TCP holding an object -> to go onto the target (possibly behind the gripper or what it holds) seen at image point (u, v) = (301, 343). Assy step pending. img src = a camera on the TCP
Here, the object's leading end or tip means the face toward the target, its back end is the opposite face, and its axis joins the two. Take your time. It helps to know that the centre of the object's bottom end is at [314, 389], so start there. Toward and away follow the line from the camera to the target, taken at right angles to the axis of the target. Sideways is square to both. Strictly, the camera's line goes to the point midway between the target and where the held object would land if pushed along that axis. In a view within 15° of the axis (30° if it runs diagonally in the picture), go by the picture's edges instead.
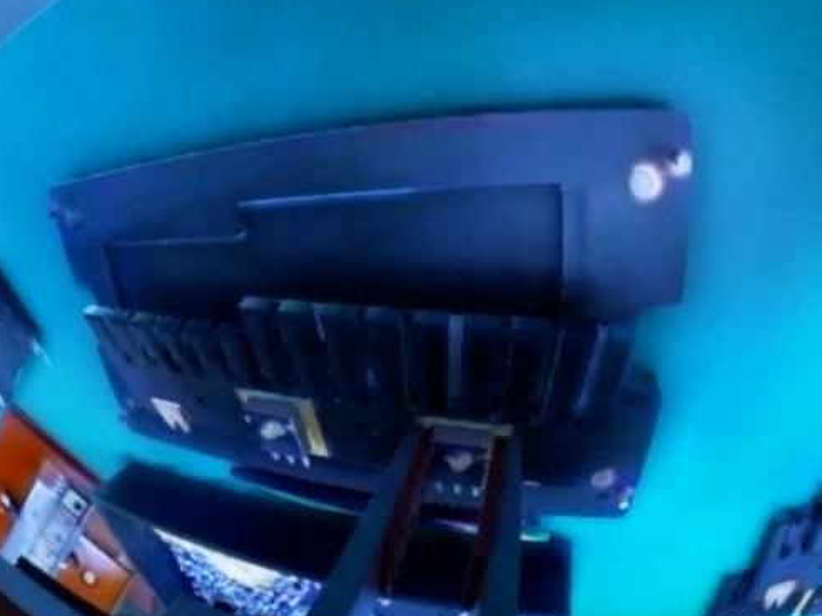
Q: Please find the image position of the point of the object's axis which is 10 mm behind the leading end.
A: [301, 417]
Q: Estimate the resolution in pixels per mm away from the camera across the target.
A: 2.5
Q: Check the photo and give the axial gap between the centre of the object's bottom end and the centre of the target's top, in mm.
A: 13 mm
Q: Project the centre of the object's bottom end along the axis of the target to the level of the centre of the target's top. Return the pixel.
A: [332, 365]
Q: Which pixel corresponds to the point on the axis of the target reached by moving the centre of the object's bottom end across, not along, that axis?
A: [280, 366]
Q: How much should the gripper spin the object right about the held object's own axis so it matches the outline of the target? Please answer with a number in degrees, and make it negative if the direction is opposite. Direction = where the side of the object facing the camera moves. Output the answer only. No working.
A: -4
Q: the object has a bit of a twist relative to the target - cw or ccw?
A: cw
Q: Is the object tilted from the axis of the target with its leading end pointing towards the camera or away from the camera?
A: Towards
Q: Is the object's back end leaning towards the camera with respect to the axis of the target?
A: No
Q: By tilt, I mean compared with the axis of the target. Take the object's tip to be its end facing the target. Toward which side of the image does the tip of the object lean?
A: Left
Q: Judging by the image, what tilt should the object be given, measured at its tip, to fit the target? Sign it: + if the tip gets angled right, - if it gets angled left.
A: 11°
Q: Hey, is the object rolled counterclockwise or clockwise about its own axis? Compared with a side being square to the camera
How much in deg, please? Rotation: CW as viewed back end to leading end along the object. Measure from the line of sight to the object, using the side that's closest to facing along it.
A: Counterclockwise, 26 degrees
